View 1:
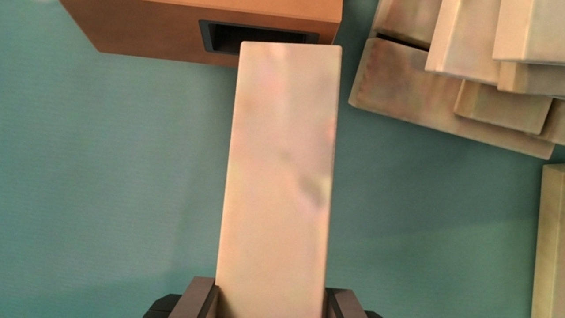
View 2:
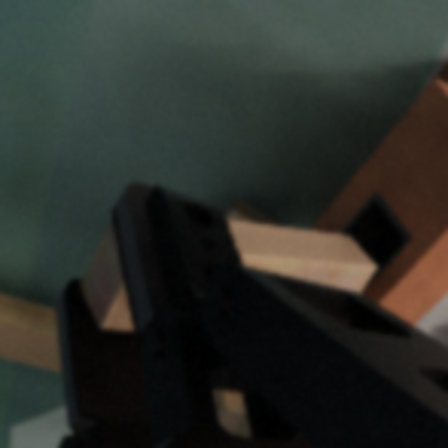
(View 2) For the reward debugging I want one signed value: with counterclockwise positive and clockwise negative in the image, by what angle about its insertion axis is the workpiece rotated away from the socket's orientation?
9°
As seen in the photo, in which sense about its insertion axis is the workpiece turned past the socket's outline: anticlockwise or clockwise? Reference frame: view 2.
anticlockwise
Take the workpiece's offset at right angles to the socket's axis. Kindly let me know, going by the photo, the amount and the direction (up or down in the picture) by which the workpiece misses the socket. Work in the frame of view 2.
Down, 9.6 mm
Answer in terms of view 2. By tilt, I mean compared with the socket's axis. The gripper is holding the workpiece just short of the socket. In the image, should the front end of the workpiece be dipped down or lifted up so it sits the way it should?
up
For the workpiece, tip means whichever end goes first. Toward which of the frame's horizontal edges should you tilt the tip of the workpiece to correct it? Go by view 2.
Toward the top edge
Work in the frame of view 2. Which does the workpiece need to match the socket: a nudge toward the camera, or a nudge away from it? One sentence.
It needs a nudge toward the camera.
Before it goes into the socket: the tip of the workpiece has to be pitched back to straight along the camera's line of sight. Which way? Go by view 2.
Away from the lens
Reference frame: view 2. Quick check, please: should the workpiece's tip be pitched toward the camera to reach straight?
No
